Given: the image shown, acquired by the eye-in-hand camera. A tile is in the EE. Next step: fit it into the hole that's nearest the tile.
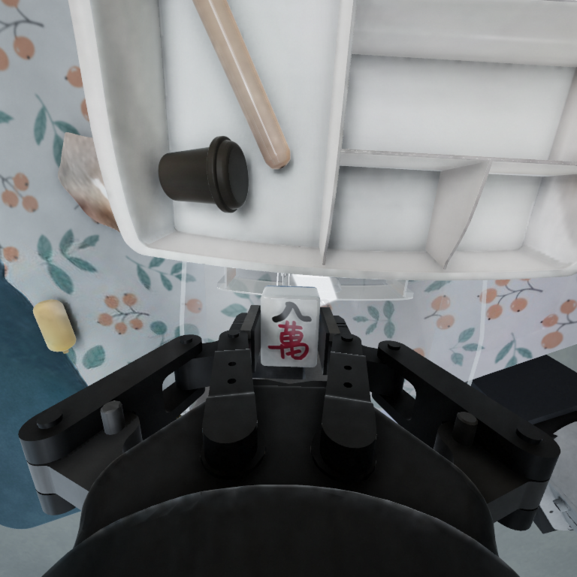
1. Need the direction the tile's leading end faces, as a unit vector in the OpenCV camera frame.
[-0.02, 0.96, 0.27]

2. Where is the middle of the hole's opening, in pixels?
[276, 366]

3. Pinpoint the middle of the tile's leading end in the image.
[288, 358]

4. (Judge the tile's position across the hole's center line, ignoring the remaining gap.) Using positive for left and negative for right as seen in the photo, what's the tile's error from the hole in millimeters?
-7.3 mm

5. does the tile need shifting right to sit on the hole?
no

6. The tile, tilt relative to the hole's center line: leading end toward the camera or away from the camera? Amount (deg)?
toward, 2°

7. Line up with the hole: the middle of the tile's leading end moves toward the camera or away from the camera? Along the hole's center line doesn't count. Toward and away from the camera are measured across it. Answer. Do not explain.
away

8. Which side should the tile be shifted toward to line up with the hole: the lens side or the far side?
the far side

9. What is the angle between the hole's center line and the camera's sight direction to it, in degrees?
57°

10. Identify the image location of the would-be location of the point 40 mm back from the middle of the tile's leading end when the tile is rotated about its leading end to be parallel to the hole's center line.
[291, 296]

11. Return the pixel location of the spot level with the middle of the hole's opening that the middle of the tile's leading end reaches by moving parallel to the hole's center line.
[288, 368]
